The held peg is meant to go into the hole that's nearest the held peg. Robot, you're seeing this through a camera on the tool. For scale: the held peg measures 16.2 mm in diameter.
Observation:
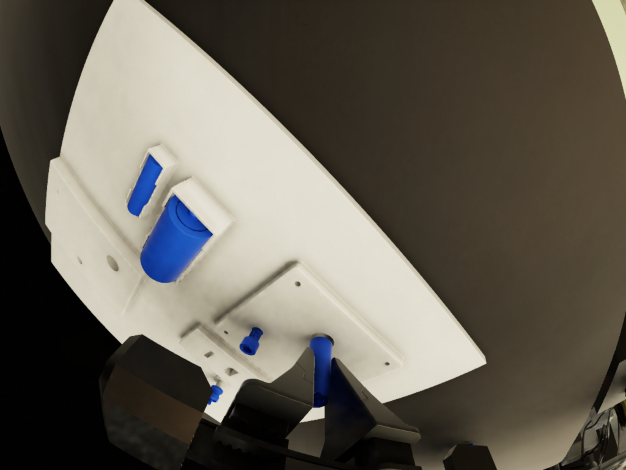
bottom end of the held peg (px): (320, 344)
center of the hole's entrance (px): (321, 341)
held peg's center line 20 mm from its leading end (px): (318, 365)
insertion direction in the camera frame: [0.25, -0.46, 0.86]
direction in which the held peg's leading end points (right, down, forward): [0.09, -0.36, 0.93]
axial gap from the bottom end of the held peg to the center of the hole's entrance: 3.1 mm
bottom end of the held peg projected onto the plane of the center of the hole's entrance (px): (321, 341)
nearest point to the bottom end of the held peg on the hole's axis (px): (320, 344)
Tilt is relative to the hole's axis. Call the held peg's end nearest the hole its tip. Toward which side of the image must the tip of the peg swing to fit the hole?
Right
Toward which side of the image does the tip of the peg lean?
Left
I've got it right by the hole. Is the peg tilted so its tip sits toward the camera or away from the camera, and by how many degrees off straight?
Tip away from the camera, 8°
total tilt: 11 degrees
